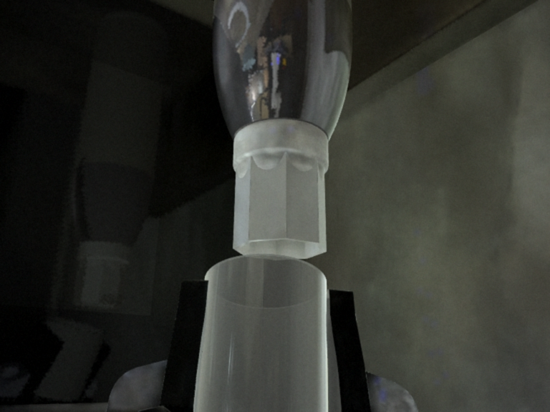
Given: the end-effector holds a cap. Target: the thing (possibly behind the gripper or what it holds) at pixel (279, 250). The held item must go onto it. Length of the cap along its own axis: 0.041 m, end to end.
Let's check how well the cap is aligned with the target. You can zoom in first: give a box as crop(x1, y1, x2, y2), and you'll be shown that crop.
crop(120, 102, 430, 412)
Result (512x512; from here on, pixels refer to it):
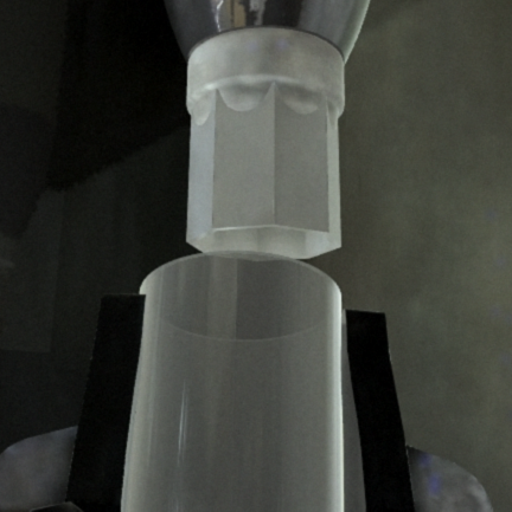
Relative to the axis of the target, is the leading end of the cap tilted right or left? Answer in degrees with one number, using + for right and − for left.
1
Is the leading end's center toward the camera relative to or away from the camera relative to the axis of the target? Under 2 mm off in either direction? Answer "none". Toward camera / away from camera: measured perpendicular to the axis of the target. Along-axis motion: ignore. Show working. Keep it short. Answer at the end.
Leading end at (240, 300), target at (263, 244)
Gap along the axis ≈ 12.7 mm
Pushed straight on, it lands at (241, 231)
Its miss has a component of 12.3 px toward the camera
Scale that way ≈ 1.3 px/mm
Offset = 12.3 / 1.3 = 9.5 mm
Answer: Toward
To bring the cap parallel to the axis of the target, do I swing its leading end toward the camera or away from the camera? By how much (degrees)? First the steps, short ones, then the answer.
If it were straight, the cap would be seen about 80° from end-on
It's seen about 64° from end-on
Its tail end leans 80 - 64 = 16° toward the camera, so its leading end points away from the camera
Answer: Toward, 16°
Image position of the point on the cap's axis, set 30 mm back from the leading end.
(234, 474)
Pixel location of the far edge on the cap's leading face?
(240, 341)
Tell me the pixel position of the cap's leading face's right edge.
(341, 302)
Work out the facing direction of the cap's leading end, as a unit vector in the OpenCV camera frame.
[0.02, -0.81, 0.58]
